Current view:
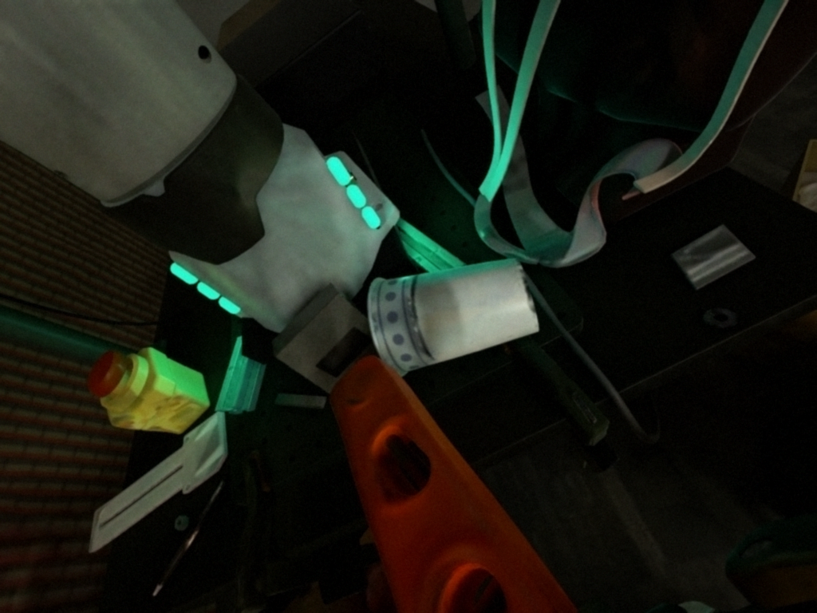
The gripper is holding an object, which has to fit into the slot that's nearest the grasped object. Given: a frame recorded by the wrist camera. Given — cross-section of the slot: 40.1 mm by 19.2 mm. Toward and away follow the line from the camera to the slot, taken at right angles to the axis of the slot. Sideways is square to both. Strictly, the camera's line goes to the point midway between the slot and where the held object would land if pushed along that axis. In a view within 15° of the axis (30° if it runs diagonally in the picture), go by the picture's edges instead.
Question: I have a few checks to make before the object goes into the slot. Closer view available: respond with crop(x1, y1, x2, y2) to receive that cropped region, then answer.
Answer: crop(160, 190, 560, 590)
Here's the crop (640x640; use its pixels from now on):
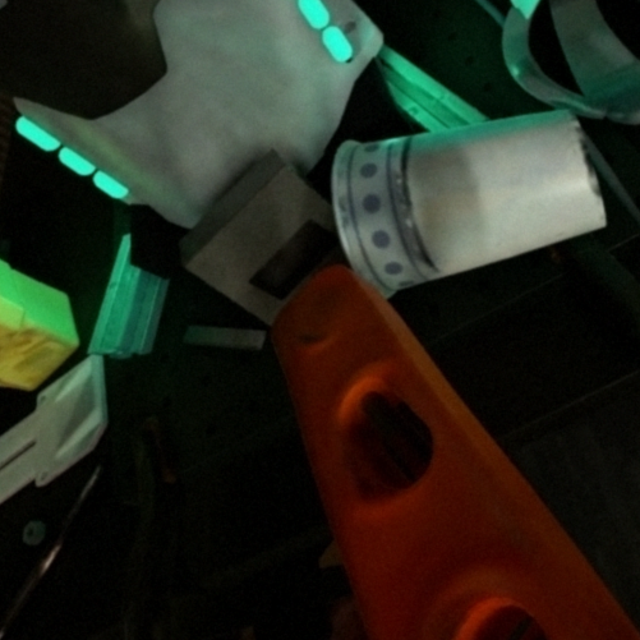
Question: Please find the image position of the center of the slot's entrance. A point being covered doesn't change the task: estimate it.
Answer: (295, 260)
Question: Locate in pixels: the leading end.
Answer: (317, 298)
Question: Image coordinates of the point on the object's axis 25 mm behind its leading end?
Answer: (337, 336)
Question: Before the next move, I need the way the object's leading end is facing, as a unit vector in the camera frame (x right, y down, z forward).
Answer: [-0.40, -0.34, 0.85]
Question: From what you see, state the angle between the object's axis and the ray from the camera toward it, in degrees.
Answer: 35.5 degrees
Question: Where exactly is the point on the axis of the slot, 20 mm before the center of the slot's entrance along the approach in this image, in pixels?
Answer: (307, 281)
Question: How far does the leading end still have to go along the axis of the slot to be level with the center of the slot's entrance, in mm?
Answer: 34.9 mm
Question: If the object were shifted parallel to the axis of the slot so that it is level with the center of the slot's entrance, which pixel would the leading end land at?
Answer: (295, 259)
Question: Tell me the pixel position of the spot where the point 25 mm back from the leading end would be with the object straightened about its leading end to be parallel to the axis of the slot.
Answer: (337, 334)
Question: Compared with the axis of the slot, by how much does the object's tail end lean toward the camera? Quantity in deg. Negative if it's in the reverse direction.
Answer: -1.3
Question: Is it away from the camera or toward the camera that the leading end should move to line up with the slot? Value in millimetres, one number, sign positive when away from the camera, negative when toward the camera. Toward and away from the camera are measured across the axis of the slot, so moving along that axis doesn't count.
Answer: +0.5
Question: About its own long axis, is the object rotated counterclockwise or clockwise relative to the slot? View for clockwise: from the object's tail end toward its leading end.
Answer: clockwise
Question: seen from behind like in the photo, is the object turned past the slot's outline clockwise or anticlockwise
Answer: clockwise
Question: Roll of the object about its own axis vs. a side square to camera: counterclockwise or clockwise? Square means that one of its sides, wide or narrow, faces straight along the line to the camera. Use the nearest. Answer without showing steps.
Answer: counterclockwise
